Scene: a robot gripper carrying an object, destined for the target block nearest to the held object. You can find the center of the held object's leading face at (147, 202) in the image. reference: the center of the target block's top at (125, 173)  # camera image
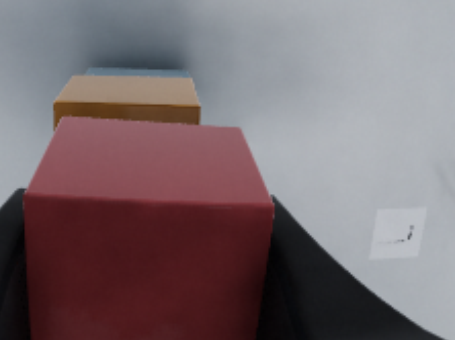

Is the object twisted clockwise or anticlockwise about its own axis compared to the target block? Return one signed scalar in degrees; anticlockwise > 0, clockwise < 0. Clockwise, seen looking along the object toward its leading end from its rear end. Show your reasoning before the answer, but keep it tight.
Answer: Across its leading end, its midline runs from (61, 198) to (234, 205)
Matched to the target block, that would run from (61, 199) to (234, 204)
So it's rolled about 1° clockwise
So: -1
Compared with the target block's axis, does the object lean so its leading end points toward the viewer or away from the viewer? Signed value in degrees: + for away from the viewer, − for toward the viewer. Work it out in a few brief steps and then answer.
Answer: If it were straight, the object would be seen about 23° from end-on
It's seen about 26° from end-on
Its rear end leans 26 - 23 = 3° away from the viewer, so its leading end points toward the viewer
So: -3
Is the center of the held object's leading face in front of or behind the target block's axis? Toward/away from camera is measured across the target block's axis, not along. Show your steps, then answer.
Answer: Leading end at (147, 202), target block at (125, 173)
Gap along the axis ≈ 28.5 mm
Pushed straight on, it lands at (149, 162)
Its miss has a component of 12.8 px toward the viewer
Scale that way ≈ 3.39 px/mm
Offset = 12.8 / 3.39 = 3.8 mm
So: in front
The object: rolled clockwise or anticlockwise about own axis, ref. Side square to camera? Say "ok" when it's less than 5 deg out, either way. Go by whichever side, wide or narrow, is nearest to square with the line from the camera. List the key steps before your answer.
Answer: Across its leading end, its midline runs from (61, 198) to (234, 205)
Square to the camera, that would run from (61, 199) to (234, 204)
So it's rolled about 1° clockwise
So: ok
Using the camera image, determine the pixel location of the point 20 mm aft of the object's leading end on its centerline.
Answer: (146, 246)
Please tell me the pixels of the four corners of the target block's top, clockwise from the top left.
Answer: (52, 100), (201, 104), (194, 240), (55, 235)
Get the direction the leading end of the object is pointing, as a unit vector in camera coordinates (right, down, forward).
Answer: [-0.01, -0.24, 0.97]
